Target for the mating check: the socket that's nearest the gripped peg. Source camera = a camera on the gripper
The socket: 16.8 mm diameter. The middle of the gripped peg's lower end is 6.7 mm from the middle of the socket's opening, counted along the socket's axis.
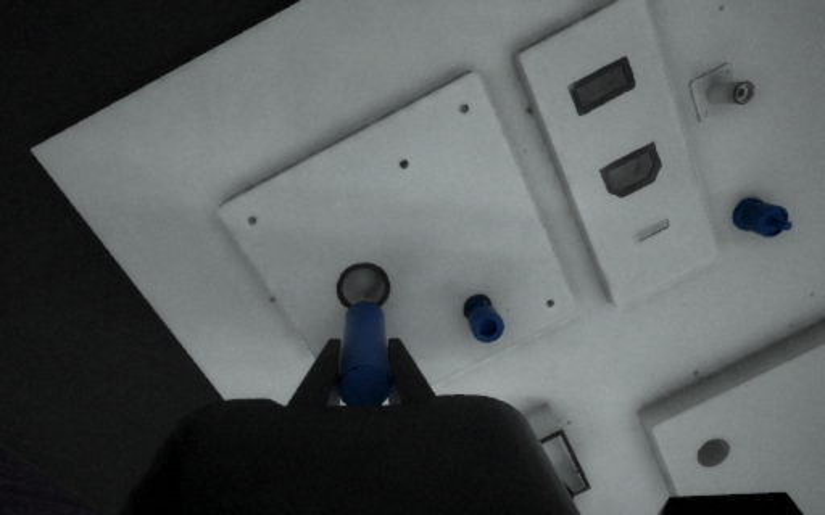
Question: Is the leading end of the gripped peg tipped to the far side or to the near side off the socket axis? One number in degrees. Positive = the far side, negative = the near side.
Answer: 1

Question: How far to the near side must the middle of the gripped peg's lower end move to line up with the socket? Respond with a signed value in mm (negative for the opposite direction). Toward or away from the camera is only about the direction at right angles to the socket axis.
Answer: 10.7

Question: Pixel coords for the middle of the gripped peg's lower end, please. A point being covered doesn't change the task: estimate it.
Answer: [364, 319]

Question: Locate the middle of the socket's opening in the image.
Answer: [363, 288]

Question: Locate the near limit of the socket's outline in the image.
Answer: [362, 268]

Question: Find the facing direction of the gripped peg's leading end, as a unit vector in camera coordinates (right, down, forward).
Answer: [-0.09, -0.30, 0.95]

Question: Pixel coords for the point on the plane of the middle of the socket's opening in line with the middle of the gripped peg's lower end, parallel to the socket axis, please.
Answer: [364, 312]

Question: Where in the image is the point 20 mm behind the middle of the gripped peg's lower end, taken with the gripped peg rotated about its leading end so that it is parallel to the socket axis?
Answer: [365, 342]

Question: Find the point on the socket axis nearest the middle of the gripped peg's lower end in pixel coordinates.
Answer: [363, 294]
